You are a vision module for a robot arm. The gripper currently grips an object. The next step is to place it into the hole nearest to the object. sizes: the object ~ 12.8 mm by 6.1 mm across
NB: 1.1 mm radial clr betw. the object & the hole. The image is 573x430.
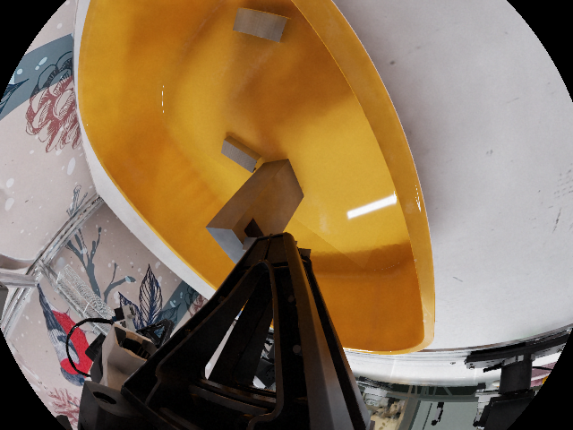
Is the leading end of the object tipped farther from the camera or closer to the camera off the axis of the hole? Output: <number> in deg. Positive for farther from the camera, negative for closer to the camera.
-1
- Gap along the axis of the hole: 1.2 mm
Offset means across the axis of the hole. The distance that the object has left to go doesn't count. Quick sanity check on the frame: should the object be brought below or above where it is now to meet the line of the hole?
Above
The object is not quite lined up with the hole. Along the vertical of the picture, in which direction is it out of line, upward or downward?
Downward
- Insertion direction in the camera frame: [-0.83, -0.01, 0.56]
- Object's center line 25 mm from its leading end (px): [300, 252]
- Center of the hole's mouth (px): [255, 235]
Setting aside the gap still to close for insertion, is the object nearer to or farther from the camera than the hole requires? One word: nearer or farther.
nearer
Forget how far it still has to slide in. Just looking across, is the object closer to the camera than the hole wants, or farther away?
closer
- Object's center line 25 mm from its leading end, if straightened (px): [299, 253]
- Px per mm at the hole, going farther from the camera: 1.4
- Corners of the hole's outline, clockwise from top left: [253, 217], [266, 239], [258, 252], [243, 230]
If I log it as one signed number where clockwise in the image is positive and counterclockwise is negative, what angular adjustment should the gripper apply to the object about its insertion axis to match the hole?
25°
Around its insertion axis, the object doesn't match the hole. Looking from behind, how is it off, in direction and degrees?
Counter-clockwise by 25°
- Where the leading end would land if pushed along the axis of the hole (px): [250, 246]
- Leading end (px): [252, 247]
